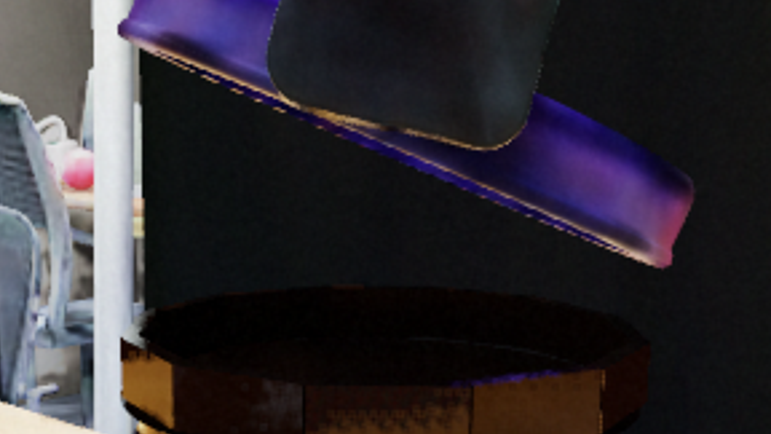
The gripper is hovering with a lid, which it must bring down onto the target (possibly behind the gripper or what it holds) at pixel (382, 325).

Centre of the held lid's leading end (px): [389, 152]
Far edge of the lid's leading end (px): [383, 154]
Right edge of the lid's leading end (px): [660, 268]
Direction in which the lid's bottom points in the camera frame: [-0.39, 0.91, 0.15]
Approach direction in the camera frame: [0.00, 0.98, 0.21]
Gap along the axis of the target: 20.0 mm
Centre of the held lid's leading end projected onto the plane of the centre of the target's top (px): [386, 324]

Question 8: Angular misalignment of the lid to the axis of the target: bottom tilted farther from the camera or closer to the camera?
Closer

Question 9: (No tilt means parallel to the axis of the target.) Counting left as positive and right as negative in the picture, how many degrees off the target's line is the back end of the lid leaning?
-22°

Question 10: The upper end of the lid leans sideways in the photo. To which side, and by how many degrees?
Right, 22°

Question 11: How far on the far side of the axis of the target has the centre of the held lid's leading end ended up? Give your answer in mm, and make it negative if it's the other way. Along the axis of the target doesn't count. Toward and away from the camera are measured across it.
0.3
